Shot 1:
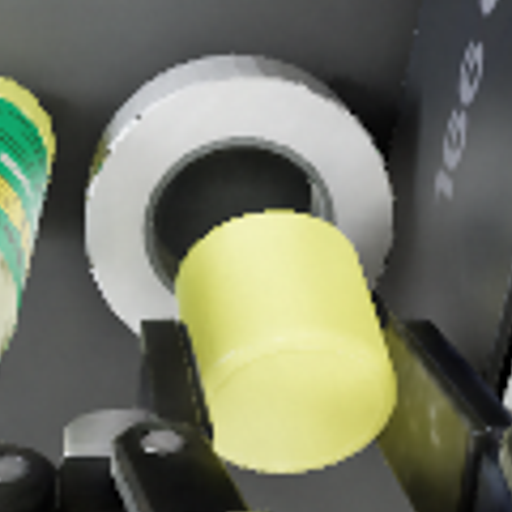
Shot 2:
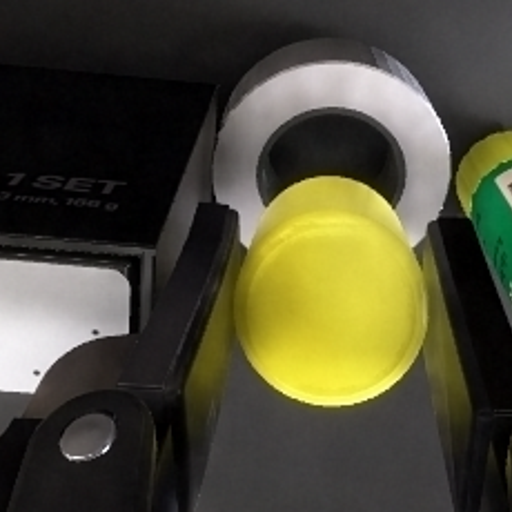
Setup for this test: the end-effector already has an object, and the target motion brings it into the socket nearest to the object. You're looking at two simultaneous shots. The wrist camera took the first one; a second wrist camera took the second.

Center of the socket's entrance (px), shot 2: (331, 176)
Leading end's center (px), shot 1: (266, 284)
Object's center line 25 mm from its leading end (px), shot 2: (330, 301)
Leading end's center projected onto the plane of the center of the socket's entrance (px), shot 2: (323, 179)
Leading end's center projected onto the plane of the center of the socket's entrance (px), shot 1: (248, 225)
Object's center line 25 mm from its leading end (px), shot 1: (289, 390)
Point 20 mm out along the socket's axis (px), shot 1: (249, 267)
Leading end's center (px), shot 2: (329, 252)
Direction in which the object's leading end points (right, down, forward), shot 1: [0.02, -0.65, 0.76]

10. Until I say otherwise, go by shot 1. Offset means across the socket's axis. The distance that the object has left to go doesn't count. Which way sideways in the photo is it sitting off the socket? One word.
right
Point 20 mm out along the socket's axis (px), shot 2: (335, 221)
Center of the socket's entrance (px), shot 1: (238, 229)

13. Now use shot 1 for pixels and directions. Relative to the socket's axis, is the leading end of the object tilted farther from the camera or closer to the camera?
Closer

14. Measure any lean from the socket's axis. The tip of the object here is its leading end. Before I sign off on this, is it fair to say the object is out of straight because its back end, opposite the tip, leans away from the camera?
Yes
